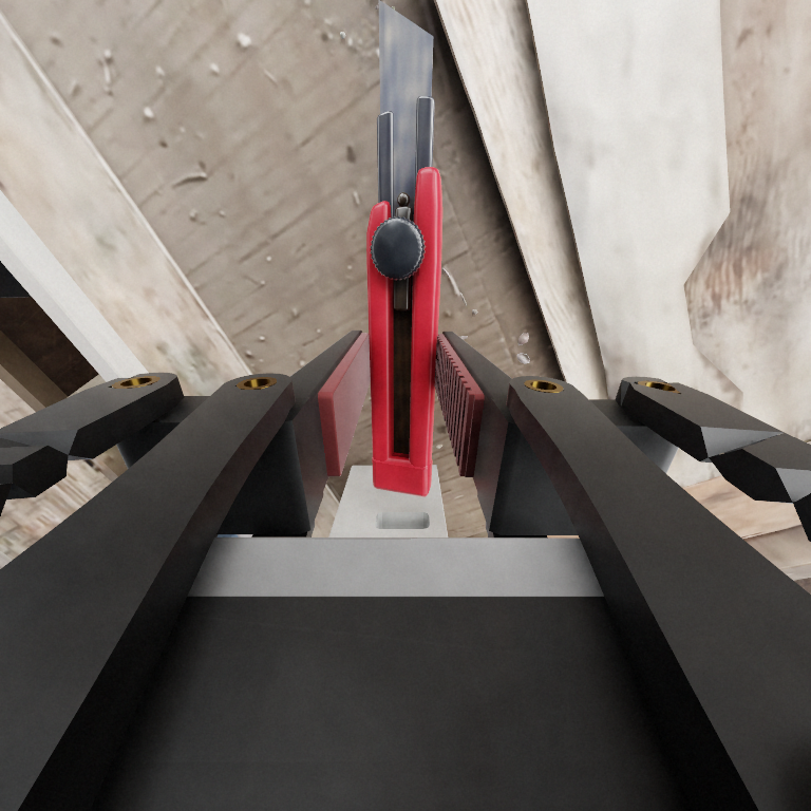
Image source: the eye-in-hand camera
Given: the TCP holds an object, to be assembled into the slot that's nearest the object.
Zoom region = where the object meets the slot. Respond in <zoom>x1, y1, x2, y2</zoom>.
<zoom>240, 280, 620, 660</zoom>
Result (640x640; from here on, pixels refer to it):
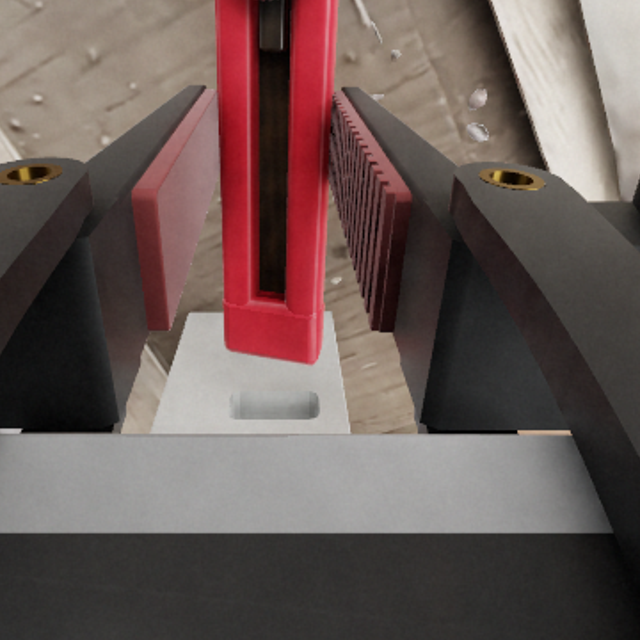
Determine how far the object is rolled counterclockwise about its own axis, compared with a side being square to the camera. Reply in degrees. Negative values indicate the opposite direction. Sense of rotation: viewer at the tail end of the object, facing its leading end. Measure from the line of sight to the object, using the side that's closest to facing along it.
-15.9
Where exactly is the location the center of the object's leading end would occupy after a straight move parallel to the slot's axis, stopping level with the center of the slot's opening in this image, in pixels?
(274, 415)
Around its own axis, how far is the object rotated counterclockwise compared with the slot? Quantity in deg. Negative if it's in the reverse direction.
-14.7
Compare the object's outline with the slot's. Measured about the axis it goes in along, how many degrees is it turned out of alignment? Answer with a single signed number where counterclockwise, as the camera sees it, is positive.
-14.7 degrees
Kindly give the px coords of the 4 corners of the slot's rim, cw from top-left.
(230, 391), (318, 390), (320, 419), (226, 419)
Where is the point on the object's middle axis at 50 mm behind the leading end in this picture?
(273, 195)
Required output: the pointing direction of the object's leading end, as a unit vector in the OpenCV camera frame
[-0.01, 0.94, 0.34]
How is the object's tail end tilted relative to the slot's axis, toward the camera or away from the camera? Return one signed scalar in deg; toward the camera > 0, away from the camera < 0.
-1.7
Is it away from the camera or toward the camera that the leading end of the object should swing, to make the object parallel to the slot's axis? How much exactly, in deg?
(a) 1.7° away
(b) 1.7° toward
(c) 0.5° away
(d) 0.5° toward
a
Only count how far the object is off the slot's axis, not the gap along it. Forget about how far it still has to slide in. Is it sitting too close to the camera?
Yes
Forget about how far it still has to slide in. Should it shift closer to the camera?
No
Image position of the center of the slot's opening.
(273, 404)
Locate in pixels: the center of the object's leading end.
(272, 351)
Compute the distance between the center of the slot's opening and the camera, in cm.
17.4 cm
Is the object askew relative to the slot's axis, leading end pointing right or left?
left
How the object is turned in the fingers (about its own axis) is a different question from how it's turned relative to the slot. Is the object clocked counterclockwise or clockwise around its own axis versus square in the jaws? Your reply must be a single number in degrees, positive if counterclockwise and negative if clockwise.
-15.9
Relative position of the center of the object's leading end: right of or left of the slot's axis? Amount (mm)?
right, 0.2 mm
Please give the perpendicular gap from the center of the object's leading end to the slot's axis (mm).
4.8 mm
